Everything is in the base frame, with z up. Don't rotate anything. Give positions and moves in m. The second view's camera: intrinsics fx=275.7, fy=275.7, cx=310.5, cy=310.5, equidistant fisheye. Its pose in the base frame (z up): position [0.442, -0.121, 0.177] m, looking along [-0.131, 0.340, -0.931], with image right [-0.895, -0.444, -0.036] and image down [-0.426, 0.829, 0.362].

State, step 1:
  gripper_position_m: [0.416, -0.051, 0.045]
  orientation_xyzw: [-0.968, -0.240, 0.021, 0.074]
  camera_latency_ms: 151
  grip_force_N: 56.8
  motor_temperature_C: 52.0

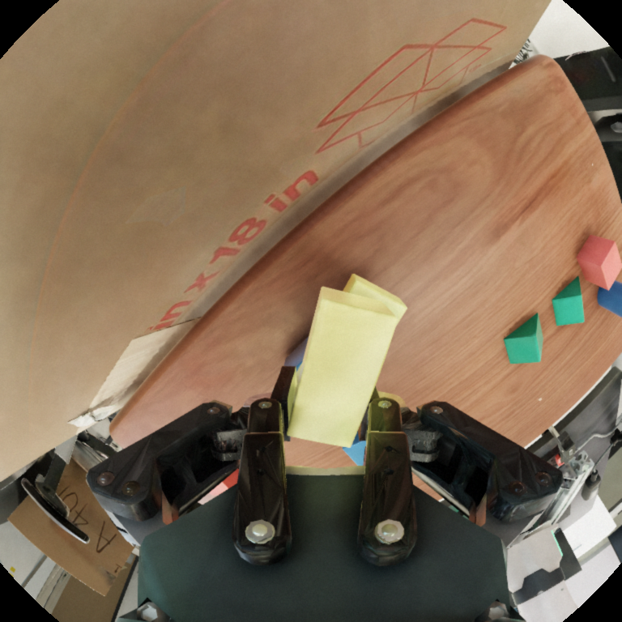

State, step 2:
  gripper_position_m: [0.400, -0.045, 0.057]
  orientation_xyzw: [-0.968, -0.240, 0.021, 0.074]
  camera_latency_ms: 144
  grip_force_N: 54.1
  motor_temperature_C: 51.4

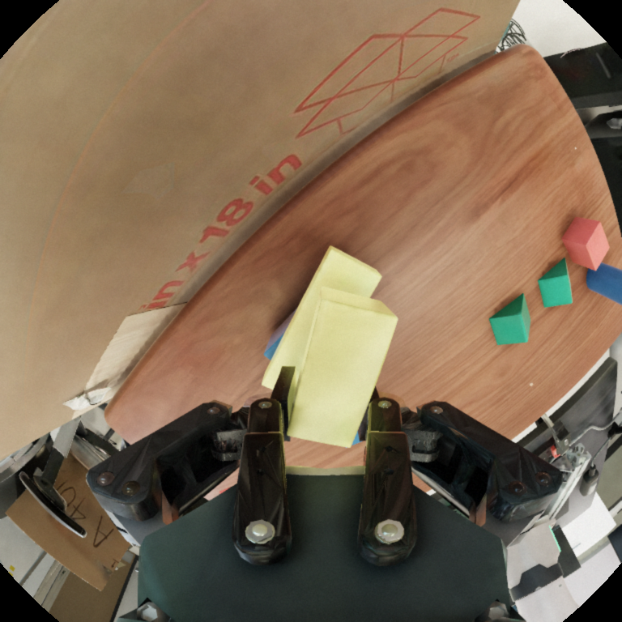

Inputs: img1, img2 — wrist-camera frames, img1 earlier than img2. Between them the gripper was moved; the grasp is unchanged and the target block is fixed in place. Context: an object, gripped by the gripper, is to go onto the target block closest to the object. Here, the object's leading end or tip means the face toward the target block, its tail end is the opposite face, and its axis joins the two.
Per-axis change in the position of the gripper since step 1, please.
[-0.016, 0.006, 0.012]
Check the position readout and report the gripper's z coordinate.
0.057 m
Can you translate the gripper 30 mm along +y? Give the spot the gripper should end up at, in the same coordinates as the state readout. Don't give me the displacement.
[0.400, -0.015, 0.057]
